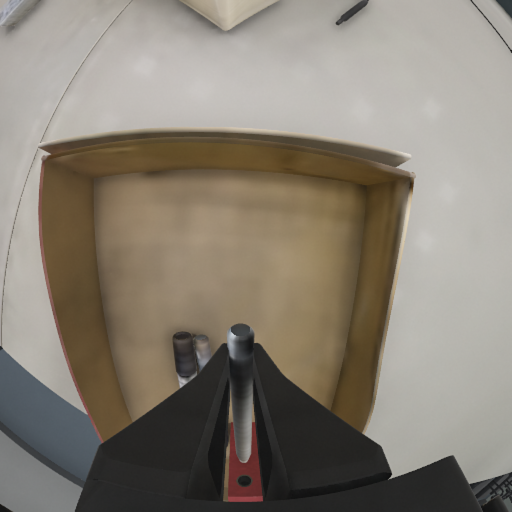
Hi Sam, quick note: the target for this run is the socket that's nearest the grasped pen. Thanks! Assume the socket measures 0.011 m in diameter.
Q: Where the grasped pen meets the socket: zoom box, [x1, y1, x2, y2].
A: [180, 412, 280, 512]
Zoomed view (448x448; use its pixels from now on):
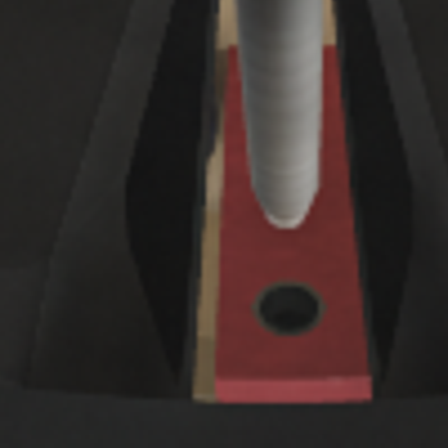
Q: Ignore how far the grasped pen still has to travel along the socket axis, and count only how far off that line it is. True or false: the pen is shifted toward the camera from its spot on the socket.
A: False
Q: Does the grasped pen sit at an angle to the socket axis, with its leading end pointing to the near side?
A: no
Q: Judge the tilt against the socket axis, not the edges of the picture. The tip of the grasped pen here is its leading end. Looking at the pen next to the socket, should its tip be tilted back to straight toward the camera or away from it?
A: Its tip should be tilted back toward the camera.
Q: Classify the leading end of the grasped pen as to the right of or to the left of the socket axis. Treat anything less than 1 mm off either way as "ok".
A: ok
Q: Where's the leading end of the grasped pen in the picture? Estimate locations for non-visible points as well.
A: (286,214)
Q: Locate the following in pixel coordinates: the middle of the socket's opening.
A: (288,307)
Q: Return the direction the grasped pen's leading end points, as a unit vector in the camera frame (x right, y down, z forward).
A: [-0.02, 0.91, 0.42]
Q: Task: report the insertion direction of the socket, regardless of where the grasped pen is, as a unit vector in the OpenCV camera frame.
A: [-0.01, 0.98, 0.21]
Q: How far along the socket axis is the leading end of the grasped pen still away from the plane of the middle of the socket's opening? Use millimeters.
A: 33.3 mm
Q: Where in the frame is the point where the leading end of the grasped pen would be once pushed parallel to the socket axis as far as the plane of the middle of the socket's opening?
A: (289,298)
